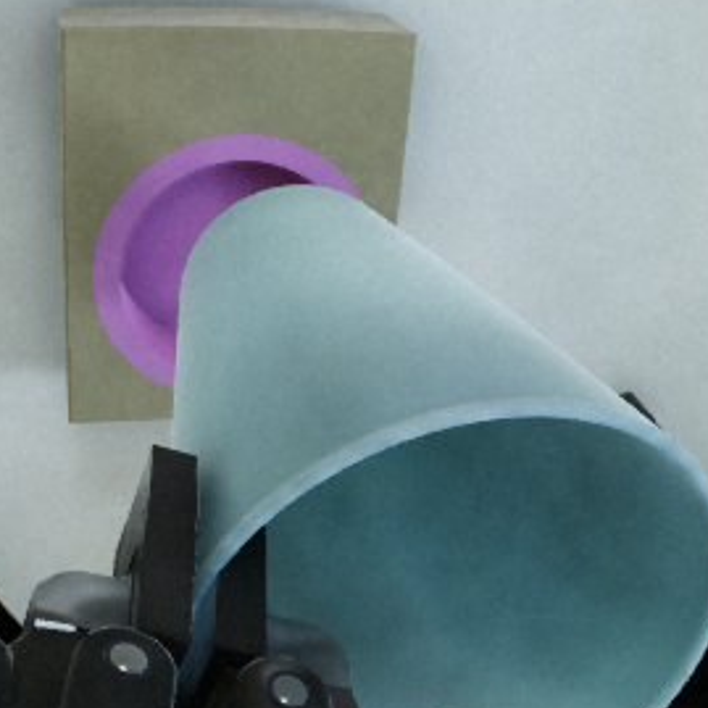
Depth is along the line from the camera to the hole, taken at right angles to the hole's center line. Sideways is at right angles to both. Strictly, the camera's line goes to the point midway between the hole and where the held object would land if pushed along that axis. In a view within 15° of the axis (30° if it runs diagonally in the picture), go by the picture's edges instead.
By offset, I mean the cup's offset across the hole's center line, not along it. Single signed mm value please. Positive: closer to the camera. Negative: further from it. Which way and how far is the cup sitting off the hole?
9.1
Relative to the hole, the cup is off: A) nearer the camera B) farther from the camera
A
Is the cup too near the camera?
Yes
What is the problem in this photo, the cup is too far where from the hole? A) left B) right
B
